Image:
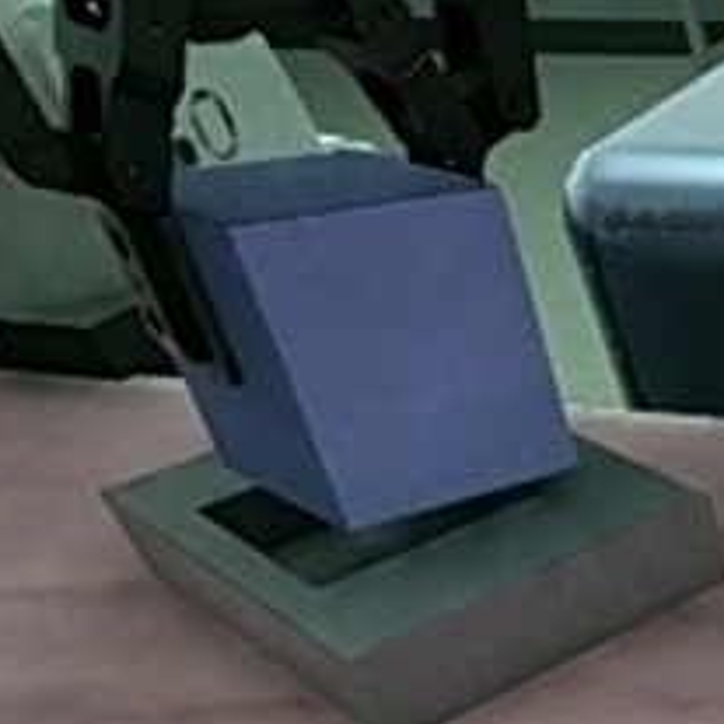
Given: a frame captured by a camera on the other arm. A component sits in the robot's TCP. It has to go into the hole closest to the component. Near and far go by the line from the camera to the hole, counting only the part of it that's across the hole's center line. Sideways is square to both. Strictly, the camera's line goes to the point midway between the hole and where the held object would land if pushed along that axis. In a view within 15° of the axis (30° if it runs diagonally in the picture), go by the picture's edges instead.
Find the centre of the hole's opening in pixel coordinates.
[371, 500]
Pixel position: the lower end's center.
[403, 467]
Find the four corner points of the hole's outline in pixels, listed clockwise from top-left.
[193, 509], [416, 424], [547, 490], [317, 590]
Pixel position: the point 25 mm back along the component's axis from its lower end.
[368, 370]
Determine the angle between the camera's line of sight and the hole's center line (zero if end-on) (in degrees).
68.5 degrees
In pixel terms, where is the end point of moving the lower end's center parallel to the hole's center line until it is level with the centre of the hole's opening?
[414, 489]
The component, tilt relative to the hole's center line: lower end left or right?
left
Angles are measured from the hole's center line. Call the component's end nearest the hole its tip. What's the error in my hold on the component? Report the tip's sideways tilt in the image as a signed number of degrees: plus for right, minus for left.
-5.7°
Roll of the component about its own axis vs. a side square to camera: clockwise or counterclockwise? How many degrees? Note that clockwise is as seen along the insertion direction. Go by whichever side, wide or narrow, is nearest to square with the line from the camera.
counterclockwise, 21.8 degrees
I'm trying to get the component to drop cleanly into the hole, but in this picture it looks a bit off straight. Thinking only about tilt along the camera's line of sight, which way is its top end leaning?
Away from the camera
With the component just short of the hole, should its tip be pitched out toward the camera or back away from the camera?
Back away from the camera
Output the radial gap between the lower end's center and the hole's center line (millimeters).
11.7 mm
